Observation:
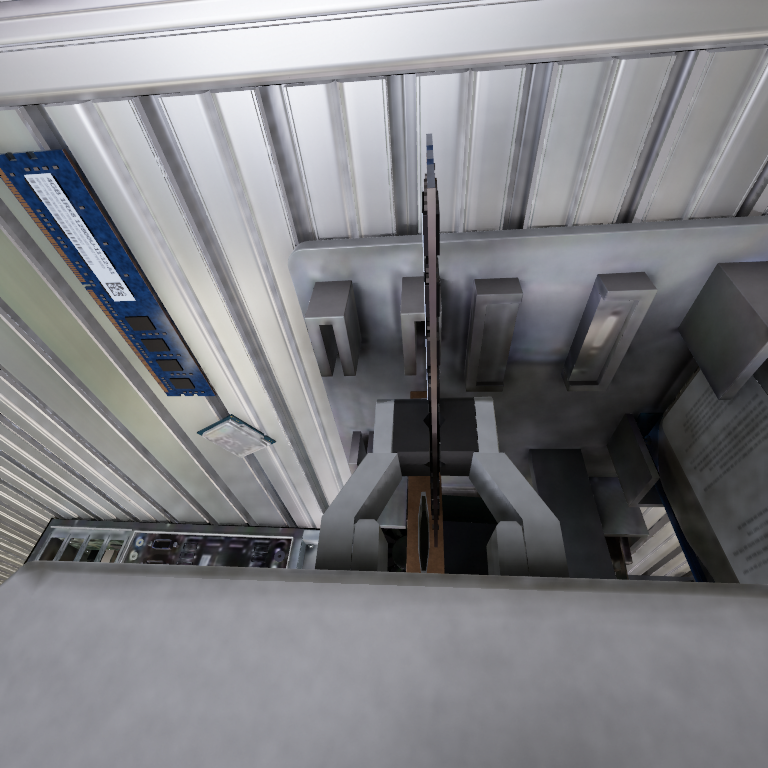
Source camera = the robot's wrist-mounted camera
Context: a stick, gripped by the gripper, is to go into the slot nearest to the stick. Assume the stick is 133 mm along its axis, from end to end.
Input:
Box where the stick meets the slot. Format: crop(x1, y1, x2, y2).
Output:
crop(260, 290, 630, 660)
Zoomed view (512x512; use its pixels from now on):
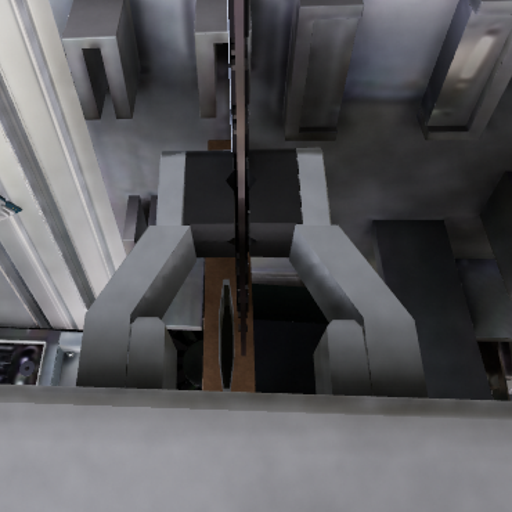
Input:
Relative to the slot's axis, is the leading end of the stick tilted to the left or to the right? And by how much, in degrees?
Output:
1° right
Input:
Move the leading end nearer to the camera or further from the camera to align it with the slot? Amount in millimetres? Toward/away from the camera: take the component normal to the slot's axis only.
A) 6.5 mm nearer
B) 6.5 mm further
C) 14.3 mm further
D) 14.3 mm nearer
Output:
A
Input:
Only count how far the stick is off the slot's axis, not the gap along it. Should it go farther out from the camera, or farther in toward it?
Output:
Farther in toward the camera, 6.5 mm.
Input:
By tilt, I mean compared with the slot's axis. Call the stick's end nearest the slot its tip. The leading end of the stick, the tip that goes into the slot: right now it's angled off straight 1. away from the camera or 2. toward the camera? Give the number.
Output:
2
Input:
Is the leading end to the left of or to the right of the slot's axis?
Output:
right
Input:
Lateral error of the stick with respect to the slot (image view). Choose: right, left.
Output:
Right
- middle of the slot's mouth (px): (226, 333)
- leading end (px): (242, 306)
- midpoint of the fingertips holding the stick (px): (240, 157)
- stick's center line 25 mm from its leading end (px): (241, 260)
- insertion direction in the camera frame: [0.09, 0.65, 0.75]
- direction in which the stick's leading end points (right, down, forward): [0.09, 0.70, 0.71]
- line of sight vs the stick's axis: 28°
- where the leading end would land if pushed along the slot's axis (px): (242, 312)
